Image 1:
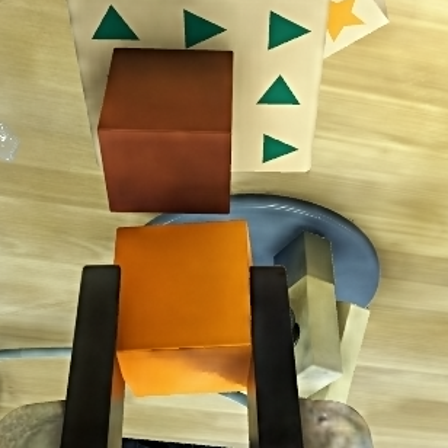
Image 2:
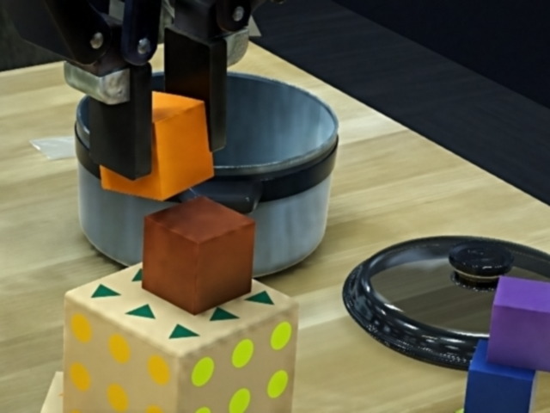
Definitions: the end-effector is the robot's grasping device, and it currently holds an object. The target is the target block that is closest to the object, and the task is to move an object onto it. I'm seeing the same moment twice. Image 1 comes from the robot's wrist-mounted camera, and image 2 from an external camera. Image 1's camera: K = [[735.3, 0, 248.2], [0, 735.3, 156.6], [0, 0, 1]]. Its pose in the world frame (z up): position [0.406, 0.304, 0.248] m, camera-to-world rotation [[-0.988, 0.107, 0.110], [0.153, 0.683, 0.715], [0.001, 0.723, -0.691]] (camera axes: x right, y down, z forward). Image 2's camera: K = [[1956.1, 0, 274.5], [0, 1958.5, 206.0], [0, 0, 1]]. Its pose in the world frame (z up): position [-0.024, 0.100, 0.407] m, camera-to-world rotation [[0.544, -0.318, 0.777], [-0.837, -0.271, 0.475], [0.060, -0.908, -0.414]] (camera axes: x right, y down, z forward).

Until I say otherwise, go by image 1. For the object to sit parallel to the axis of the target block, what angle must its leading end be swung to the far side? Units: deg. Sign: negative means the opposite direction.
+8
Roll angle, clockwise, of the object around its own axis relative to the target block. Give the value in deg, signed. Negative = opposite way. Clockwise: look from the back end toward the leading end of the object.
-6
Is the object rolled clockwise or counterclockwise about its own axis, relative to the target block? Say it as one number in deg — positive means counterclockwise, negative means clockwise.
+6
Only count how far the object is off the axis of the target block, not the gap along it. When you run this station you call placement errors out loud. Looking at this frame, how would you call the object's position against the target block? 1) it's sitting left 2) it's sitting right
2
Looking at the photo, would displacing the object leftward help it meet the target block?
Yes
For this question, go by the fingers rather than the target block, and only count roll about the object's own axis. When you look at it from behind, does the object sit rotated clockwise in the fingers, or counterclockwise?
counterclockwise
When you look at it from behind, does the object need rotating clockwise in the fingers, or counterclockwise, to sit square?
clockwise
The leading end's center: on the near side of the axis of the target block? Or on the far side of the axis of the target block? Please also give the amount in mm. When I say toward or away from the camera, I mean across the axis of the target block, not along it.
14 mm to the far side
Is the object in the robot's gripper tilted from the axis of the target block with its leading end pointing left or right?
Left
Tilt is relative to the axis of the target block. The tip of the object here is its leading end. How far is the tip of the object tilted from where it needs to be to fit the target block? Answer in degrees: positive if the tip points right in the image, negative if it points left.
-3°
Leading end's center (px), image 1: (189, 252)
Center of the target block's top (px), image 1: (167, 175)
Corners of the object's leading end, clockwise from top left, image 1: (116, 226), (246, 218), (254, 276), (140, 283)
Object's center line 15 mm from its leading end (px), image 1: (188, 321)
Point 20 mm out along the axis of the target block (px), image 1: (158, 256)
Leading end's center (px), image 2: (158, 182)
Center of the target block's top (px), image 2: (200, 218)
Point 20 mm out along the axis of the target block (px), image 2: (202, 159)
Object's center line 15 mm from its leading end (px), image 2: (153, 137)
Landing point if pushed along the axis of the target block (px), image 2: (157, 206)
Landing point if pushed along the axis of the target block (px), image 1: (191, 221)
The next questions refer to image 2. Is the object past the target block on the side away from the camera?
Yes
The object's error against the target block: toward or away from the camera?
Away
